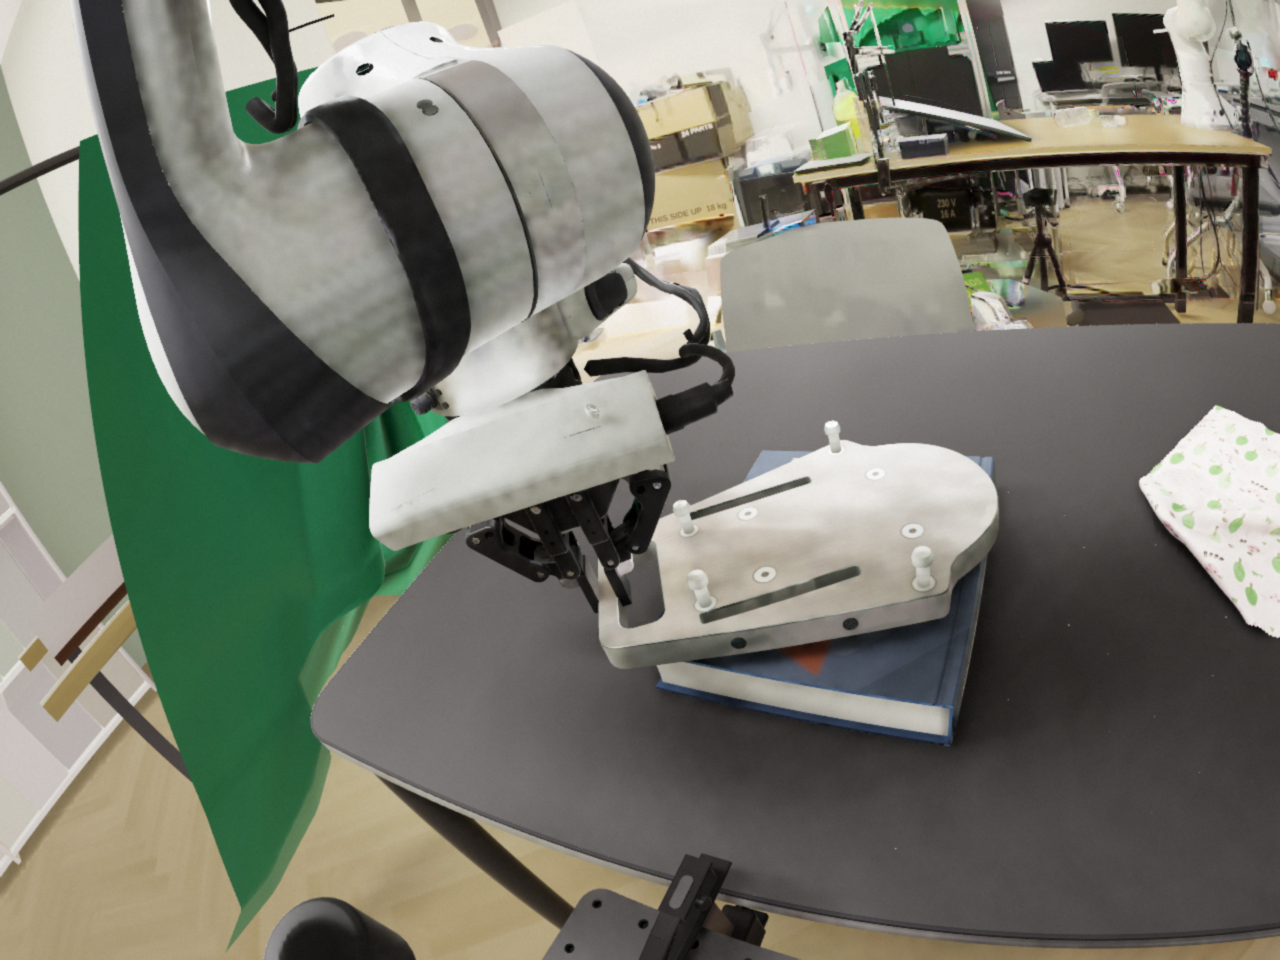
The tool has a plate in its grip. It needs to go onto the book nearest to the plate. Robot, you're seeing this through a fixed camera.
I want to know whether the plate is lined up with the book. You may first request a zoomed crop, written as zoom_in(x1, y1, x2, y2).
zoom_in(310, 190, 1080, 960)
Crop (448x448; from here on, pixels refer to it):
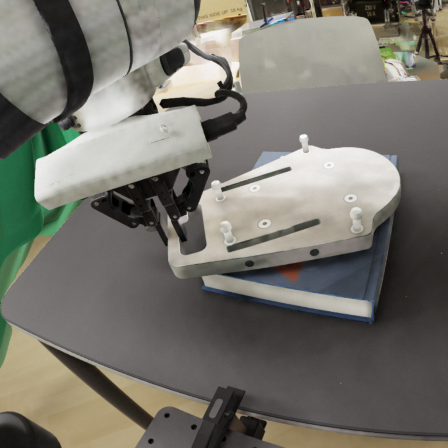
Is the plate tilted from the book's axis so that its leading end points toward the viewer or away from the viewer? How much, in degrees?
Toward, 1°
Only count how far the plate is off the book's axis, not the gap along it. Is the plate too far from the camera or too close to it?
Too close to the camera, by 16.7 mm.
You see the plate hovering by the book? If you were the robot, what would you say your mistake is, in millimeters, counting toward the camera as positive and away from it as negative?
+16.7 mm
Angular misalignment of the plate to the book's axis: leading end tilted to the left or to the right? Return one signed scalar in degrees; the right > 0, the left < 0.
0
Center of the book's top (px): [297, 206]
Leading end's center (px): [287, 212]
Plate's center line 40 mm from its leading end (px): [281, 185]
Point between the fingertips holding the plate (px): [175, 237]
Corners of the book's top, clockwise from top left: [262, 151], [382, 154], [351, 297], [189, 267]
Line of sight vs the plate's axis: 50°
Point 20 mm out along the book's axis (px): [295, 194]
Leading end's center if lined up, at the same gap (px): [296, 200]
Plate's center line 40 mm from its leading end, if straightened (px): [281, 185]
